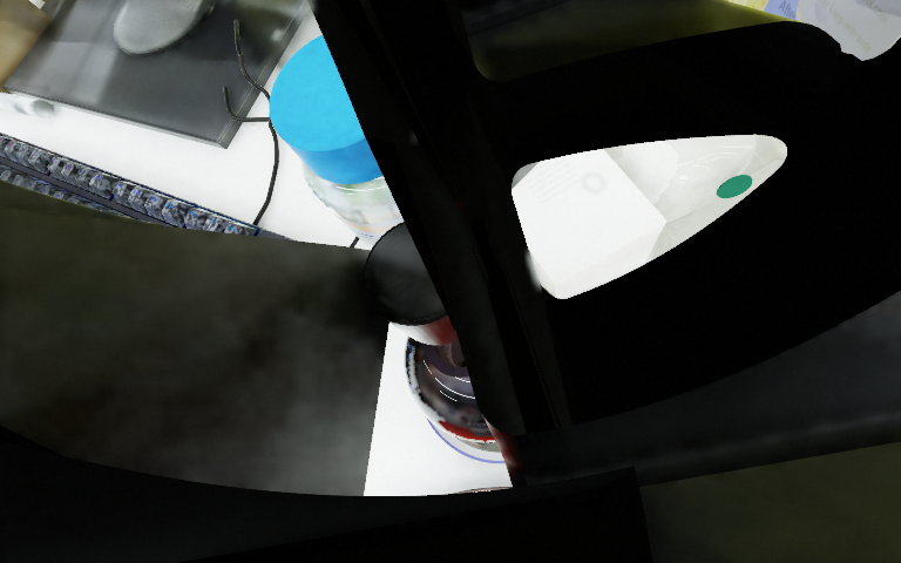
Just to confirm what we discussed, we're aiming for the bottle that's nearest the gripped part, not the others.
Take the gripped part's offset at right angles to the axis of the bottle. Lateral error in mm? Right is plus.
-3 mm
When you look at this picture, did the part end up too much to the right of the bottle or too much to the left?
left
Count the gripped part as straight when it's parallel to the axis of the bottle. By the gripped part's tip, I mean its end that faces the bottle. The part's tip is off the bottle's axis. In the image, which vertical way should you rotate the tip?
Up
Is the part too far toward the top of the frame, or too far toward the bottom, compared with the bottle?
Too far toward the top
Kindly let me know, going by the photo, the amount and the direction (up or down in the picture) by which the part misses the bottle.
Up, 9 mm
